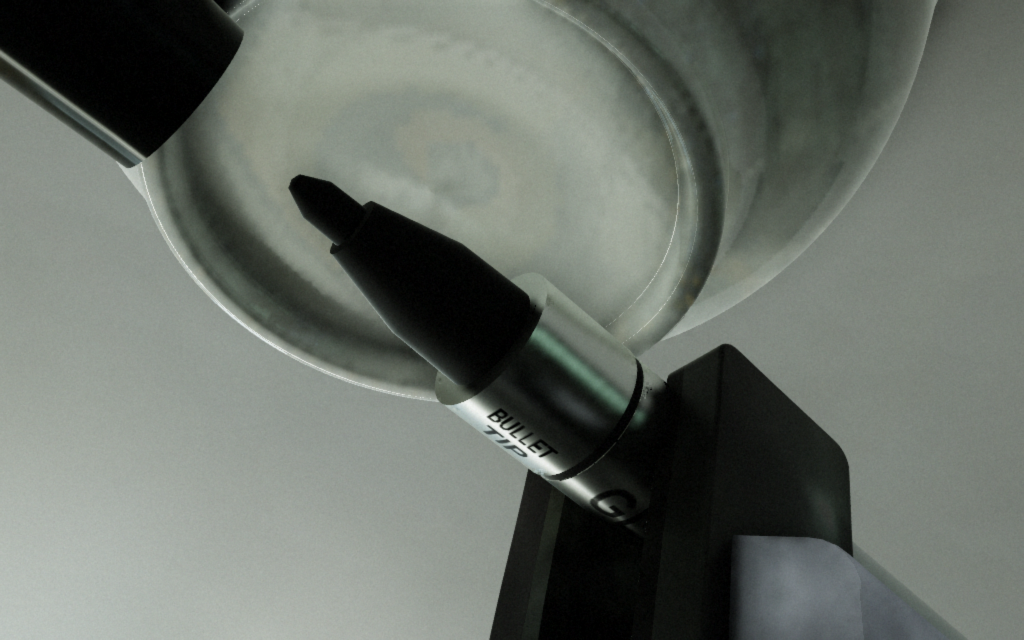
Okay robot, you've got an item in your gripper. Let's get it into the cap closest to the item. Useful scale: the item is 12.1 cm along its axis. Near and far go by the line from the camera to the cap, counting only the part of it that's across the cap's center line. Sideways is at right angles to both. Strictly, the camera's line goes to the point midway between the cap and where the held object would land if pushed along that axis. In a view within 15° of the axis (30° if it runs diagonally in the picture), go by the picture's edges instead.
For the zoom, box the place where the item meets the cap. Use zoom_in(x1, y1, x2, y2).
zoom_in(70, 0, 580, 510)
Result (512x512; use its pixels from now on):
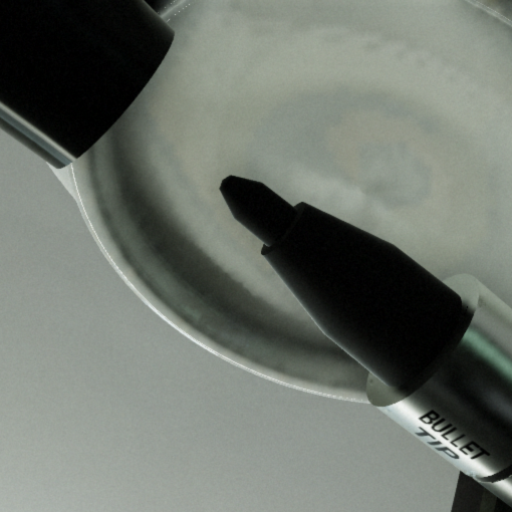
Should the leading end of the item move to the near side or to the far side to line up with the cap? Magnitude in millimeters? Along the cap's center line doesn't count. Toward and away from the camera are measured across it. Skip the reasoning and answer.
far side, 4 mm
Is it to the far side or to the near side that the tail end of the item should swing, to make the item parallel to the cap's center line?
far side
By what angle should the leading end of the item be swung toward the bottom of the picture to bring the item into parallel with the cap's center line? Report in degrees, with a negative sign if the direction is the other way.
-1.0
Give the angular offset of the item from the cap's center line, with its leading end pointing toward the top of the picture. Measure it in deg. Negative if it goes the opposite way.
-1.0
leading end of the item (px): [222, 179]
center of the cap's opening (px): [113, 97]
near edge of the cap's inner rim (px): [125, 107]
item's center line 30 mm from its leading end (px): [467, 375]
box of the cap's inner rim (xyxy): [61, 37, 166, 159]
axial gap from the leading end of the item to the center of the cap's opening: 11 mm
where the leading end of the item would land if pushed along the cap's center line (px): [124, 98]
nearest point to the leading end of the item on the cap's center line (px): [208, 176]
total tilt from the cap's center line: 6.8 degrees
